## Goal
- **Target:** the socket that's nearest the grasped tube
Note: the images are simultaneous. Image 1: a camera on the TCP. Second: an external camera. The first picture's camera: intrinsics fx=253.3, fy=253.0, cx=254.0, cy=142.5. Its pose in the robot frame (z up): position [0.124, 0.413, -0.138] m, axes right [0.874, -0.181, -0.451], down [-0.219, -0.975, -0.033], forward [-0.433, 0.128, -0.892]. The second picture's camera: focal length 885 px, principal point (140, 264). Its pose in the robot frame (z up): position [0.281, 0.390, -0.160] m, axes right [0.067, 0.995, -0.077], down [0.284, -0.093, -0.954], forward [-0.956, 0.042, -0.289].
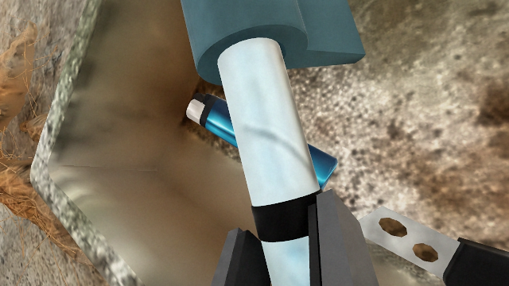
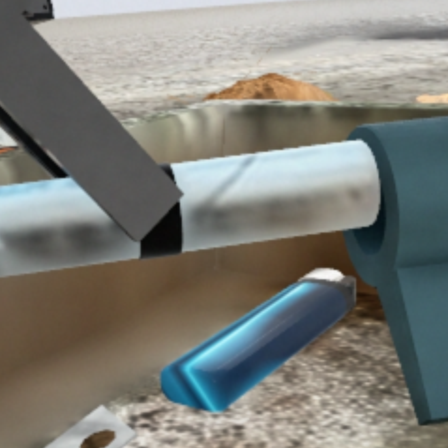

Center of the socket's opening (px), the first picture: (253, 61)
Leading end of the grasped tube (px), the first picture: (248, 55)
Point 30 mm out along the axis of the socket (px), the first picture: (277, 151)
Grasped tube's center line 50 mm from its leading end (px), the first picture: (294, 225)
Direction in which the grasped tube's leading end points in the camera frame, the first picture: [-0.25, -0.96, 0.12]
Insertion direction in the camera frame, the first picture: [-0.24, -0.96, 0.16]
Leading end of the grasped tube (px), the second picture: (364, 183)
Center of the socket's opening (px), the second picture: (366, 207)
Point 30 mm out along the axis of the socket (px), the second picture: (233, 221)
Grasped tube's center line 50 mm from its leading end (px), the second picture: (137, 214)
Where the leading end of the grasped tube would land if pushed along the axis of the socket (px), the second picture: (368, 182)
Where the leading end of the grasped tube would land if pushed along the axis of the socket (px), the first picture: (247, 53)
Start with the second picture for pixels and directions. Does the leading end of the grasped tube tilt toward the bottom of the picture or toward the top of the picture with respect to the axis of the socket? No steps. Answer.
Up
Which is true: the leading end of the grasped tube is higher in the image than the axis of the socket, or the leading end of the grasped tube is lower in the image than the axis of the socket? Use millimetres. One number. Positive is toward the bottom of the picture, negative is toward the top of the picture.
-5.3
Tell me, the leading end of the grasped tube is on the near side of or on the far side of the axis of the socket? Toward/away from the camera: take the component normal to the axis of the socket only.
Near side
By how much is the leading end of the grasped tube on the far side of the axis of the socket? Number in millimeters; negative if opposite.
-2.6
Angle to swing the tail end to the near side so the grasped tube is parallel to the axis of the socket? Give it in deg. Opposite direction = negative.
1
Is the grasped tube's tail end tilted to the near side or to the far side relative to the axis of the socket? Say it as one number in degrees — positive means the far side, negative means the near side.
1
